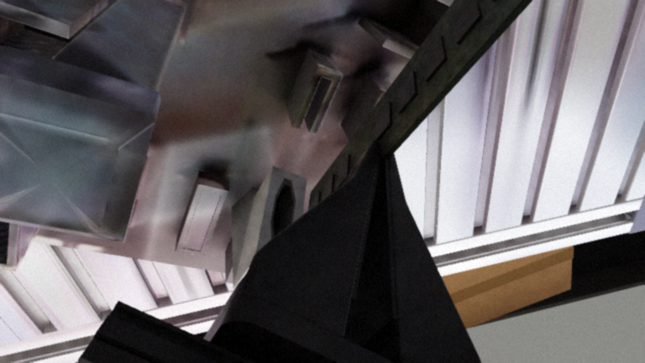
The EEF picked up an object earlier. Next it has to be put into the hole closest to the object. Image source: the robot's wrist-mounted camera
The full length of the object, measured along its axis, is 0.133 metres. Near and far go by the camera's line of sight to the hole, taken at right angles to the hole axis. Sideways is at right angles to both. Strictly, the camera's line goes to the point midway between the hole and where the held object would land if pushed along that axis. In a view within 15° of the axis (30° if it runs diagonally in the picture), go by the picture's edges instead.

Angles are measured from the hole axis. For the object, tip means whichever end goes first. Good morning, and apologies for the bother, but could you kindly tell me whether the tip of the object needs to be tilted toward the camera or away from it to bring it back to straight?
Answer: Toward
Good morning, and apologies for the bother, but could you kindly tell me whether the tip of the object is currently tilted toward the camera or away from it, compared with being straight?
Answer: Away
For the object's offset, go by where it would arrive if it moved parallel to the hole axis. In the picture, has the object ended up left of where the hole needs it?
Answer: No
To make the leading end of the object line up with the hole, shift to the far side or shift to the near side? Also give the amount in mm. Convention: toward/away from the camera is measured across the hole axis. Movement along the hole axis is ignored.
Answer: far side, 7 mm
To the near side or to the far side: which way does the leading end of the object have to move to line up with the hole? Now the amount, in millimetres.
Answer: far side, 7 mm
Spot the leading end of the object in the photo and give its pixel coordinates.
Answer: (308, 219)
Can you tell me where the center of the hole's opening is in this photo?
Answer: (283, 212)
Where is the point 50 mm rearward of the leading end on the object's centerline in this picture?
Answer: (360, 155)
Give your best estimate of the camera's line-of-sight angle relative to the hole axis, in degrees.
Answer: 41 deg
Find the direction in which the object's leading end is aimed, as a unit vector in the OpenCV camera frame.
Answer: [-0.42, 0.55, 0.73]
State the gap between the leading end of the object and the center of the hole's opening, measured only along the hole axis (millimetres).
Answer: 14 mm
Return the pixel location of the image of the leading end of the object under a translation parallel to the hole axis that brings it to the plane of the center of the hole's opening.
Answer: (295, 235)
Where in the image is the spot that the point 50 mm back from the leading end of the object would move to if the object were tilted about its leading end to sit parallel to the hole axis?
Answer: (363, 150)
